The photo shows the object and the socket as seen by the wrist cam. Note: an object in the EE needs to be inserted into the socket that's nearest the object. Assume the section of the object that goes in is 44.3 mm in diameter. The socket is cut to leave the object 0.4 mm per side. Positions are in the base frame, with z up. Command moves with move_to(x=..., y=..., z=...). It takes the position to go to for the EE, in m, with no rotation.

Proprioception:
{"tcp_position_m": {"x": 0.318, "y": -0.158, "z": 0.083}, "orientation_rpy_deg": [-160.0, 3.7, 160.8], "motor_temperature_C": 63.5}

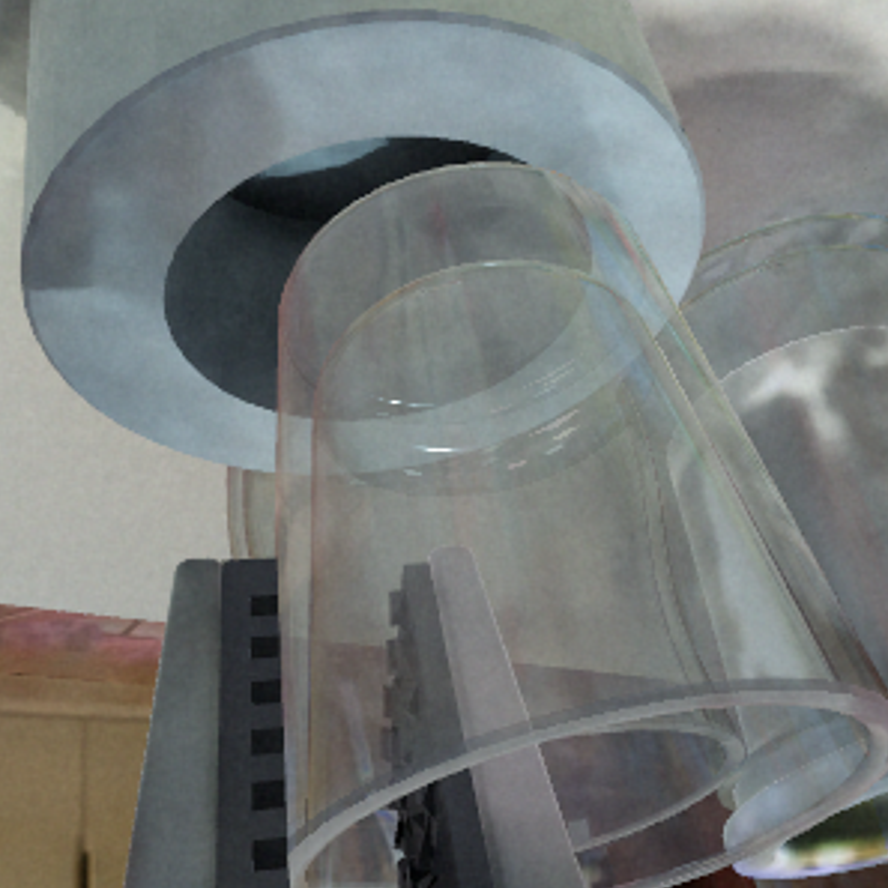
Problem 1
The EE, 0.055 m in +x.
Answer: move_to(x=0.373, y=-0.158, z=0.083)
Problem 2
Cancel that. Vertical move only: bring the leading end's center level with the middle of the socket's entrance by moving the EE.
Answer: move_to(x=0.318, y=-0.158, z=0.080)
